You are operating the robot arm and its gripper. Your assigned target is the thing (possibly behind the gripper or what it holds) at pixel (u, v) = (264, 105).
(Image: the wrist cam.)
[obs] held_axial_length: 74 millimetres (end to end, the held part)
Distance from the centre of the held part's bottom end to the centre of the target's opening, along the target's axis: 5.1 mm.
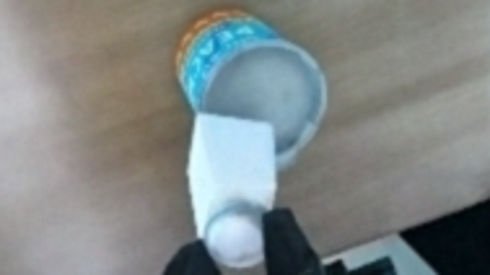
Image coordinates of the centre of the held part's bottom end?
x=228, y=147
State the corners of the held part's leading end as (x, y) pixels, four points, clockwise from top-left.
x=196, y=111, x=272, y=123, x=257, y=179, x=185, y=170
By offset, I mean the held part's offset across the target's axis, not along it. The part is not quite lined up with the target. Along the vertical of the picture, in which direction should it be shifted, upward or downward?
Upward
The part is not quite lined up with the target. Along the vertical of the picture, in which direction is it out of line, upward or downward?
Downward
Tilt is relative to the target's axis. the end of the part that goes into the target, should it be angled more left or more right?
left
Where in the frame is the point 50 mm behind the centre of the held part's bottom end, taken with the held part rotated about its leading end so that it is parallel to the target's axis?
x=257, y=200
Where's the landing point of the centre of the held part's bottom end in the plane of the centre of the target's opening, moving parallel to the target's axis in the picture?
x=225, y=142
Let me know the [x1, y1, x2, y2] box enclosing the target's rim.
[204, 46, 321, 160]
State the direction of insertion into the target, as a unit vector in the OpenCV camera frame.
[-0.26, -0.39, 0.88]
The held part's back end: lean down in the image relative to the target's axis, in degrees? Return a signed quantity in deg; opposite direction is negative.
+2
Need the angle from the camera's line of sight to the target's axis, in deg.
28 deg
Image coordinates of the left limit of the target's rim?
x=203, y=111
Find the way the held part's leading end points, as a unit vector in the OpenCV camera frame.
[-0.09, -0.44, 0.90]
